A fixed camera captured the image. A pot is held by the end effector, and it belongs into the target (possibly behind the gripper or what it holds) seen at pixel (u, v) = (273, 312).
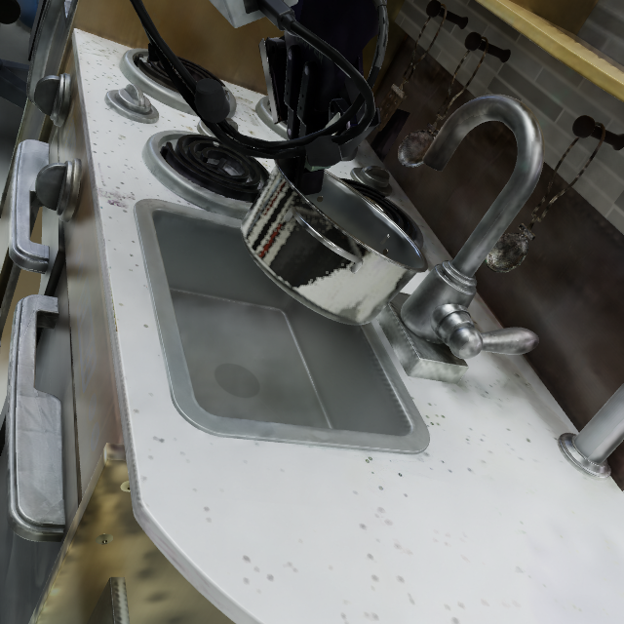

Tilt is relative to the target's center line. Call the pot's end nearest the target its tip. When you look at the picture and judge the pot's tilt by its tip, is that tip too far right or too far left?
The tip is too far left.
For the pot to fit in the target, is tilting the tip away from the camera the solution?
Yes
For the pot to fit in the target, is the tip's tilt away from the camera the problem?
No
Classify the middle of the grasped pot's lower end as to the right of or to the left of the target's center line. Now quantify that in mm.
6.9 mm right
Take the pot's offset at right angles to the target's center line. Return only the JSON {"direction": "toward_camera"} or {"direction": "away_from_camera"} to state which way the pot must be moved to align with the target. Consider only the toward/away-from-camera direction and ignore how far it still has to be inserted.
{"direction": "toward_camera"}
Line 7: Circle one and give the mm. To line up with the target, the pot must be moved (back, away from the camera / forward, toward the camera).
Forward, toward the camera, 11.2 mm
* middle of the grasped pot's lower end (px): [303, 276]
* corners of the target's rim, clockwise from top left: [149, 204], [321, 247], [419, 437], [199, 413]
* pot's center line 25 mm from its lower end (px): [323, 250]
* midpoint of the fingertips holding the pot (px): [303, 189]
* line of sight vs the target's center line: 59°
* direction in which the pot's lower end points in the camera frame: [-0.57, 0.74, 0.34]
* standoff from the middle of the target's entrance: 31.2 mm
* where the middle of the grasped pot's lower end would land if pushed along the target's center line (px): [285, 309]
